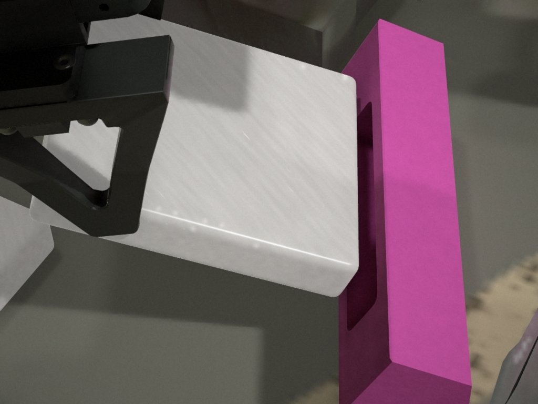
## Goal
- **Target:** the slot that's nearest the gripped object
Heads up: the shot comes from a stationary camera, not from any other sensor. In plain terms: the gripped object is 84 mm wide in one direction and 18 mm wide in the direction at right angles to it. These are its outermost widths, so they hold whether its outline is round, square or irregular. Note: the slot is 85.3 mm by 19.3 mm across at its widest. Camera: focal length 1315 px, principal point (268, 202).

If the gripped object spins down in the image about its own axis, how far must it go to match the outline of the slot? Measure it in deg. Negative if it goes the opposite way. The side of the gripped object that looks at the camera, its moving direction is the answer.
-1
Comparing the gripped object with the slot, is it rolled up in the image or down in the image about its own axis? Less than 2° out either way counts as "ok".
ok
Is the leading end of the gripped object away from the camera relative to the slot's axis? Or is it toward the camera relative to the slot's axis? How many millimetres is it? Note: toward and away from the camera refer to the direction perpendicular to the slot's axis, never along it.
Away, 9 mm
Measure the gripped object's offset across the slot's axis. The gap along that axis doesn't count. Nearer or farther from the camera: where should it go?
nearer
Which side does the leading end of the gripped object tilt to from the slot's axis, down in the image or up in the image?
Up
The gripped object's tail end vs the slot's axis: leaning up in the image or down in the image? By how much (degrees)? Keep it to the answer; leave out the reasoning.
Down, 3°
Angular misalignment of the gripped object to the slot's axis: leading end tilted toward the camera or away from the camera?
Toward
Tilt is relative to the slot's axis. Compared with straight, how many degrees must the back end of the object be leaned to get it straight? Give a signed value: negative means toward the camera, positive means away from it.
-3°
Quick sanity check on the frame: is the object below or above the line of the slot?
Above
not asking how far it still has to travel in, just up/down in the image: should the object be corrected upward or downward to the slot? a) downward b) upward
a
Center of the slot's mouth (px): (359, 210)
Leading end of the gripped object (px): (349, 183)
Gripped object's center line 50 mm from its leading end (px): (204, 142)
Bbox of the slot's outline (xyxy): [345, 97, 377, 334]
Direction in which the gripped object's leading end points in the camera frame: [0.93, 0.25, 0.25]
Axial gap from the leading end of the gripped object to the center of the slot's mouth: 3 mm
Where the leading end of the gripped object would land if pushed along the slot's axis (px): (357, 186)
